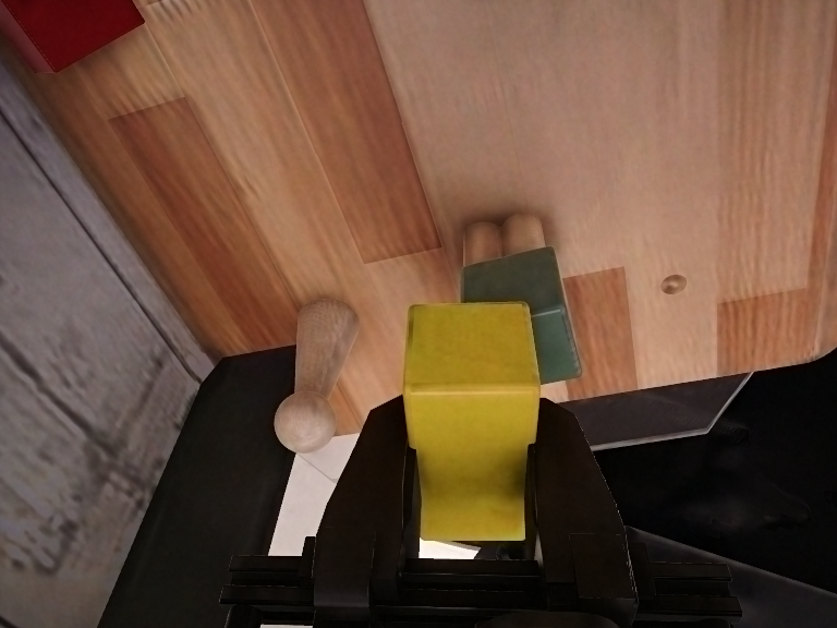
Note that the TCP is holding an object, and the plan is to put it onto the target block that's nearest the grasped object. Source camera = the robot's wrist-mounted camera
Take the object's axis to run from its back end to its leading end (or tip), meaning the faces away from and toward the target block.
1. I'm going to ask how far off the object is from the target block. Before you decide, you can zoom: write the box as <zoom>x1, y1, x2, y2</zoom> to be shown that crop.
<zoom>230, 90, 660, 520</zoom>
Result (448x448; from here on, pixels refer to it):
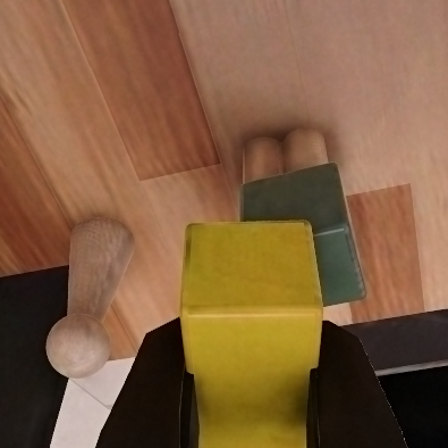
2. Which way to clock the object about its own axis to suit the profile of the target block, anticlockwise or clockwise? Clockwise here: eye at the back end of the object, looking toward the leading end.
anticlockwise
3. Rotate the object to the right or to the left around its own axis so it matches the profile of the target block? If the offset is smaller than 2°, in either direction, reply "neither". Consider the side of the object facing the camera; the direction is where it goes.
left
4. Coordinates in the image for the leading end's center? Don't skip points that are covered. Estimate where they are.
[248, 308]
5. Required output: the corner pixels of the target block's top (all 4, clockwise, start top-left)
[237, 248], [350, 224], [368, 301], [265, 320]
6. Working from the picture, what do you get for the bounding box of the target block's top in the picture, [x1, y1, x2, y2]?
[237, 224, 368, 320]
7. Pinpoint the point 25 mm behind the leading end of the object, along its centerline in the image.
[251, 388]
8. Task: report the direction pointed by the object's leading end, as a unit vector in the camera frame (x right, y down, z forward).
[0.03, -0.66, 0.75]
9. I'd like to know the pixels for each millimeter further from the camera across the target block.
2.7
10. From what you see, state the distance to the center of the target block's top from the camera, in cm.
18.2 cm
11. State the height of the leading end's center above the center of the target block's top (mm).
10.7 mm
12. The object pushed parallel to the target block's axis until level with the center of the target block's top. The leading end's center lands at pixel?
[248, 279]
